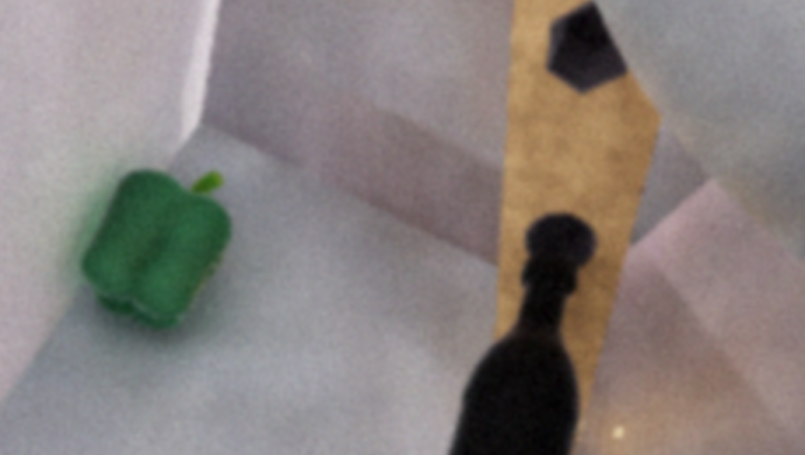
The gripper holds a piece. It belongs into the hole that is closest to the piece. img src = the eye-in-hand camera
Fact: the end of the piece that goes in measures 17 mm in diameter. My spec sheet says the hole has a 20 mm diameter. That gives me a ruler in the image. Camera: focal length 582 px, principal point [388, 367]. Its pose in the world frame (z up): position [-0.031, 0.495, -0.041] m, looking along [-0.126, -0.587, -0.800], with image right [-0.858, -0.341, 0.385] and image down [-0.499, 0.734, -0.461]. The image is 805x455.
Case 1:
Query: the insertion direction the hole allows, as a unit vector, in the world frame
[0.00, -1.00, 0.00]

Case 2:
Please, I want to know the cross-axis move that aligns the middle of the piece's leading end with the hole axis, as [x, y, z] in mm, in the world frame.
[-0.5, 0.0, -0.3]

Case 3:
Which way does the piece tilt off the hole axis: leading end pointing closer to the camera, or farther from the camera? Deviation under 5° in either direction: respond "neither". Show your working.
If it were straight, the piece would be seen about 40° from end-on
It's seen about 54° from end-on
Its back end leans 54 - 40 = 14° farther from the camera, so its leading end points closer to the camera
So: closer

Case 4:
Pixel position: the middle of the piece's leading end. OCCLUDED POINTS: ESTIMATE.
[551, 267]

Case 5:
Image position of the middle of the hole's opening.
[559, 243]

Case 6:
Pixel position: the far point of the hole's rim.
[552, 267]

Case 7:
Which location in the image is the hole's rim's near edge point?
[566, 217]

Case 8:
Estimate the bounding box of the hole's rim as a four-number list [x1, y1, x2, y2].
[527, 216, 592, 267]

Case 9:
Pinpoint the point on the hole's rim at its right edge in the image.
[591, 249]

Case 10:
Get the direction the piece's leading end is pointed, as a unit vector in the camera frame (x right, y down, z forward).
[0.29, -0.88, 0.38]

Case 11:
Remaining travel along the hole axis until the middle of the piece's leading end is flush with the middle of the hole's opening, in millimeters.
13.0 mm

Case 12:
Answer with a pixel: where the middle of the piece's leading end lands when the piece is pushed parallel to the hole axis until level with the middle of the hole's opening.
[558, 241]

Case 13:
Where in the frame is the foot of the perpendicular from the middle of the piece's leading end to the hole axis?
[552, 268]

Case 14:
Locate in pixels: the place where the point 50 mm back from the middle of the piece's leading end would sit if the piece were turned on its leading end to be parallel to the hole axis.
[517, 391]
